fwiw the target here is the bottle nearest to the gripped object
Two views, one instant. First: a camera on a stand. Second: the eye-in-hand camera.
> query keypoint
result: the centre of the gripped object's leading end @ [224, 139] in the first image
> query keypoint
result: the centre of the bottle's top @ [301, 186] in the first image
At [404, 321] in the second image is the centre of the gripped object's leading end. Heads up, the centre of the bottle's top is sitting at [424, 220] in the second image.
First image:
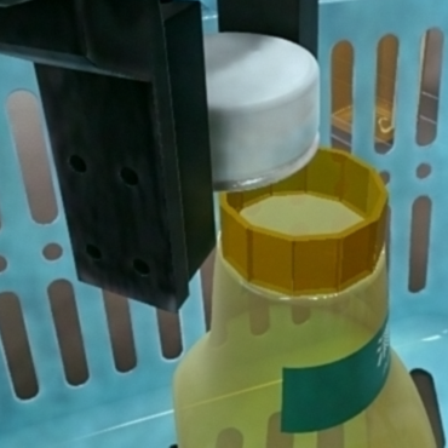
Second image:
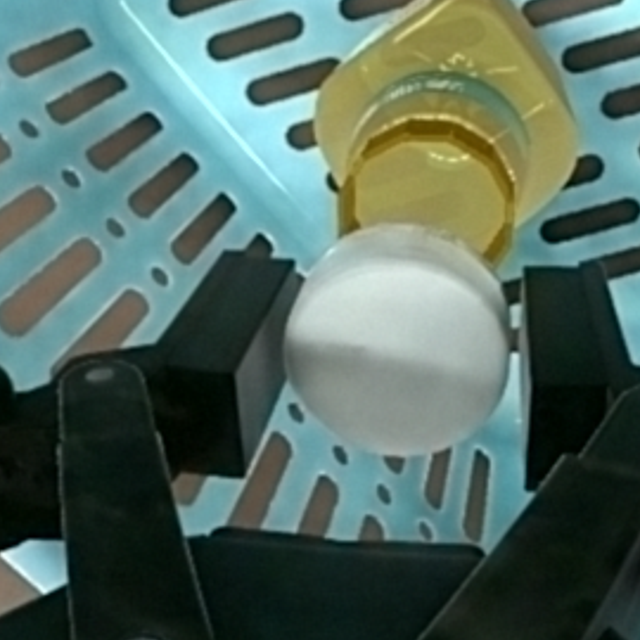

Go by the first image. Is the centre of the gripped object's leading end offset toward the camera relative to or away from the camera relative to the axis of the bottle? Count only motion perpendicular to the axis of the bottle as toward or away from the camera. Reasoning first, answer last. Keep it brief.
The first image: leading end at [224, 139], bottle at [301, 186]
The second image: leading end at [404, 321], bottle at [424, 220]
Let g be the gap along the axis, d the offset away from the first image's camera, and s the offset to the right in the first image
s ≈ -15.4 mm
In the first image it looks 9.0 mm out along the axis: 0.83 g + 0.56 d + 0.04 s = 9.0
In the second image it looks 0.7 mm across the axis (right is positive): -0.82 d - 0.57 s = 0.7
Solving: g = 4.9 mm, d = 9.9 mm
So: Away

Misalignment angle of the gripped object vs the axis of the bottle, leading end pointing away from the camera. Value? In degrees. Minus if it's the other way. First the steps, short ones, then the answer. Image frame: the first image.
Leading end at [224, 139]
10 mm back along its center line: [222, 95]
If it were straight, that would be at [222, 95]
The difference has a component of 0.0 px toward the camera
At about 2.18 px/mm, that's 0.0 / 2.18 = 0.0 mm
Its back end leans asin(0.0 / 10) = 0° that way
So: 0
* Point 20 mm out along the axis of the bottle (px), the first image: [303, 93]
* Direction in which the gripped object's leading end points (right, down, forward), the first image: [0.04, 0.90, 0.44]
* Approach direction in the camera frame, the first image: [0.03, 0.90, 0.44]
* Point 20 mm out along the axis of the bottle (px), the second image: [414, 261]
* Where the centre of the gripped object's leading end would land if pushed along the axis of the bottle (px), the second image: [406, 310]
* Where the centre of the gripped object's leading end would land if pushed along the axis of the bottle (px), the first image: [225, 159]
